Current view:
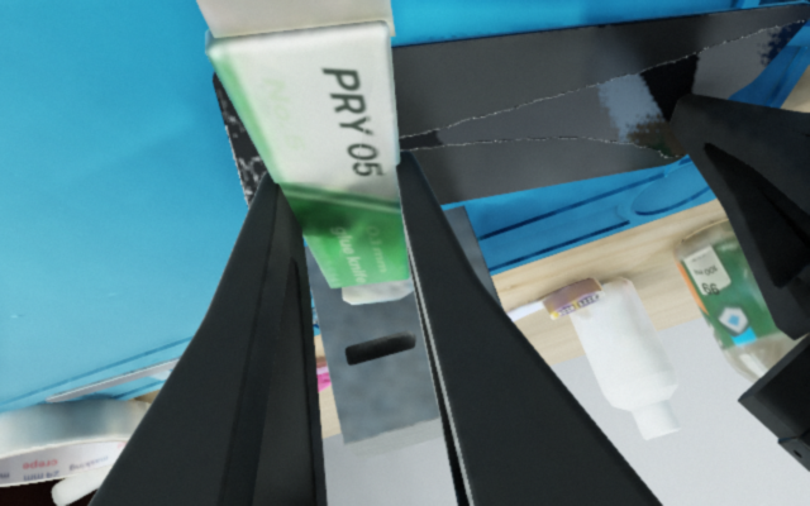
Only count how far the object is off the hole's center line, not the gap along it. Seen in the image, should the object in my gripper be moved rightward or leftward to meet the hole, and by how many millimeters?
Leftward, 2.5 mm
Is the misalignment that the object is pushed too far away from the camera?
Yes
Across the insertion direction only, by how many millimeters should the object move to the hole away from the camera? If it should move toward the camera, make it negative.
-6.4 mm
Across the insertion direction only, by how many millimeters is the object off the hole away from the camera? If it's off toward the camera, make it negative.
+6.4 mm
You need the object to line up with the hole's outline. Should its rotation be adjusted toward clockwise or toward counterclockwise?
It should be adjusted toward counterclockwise.
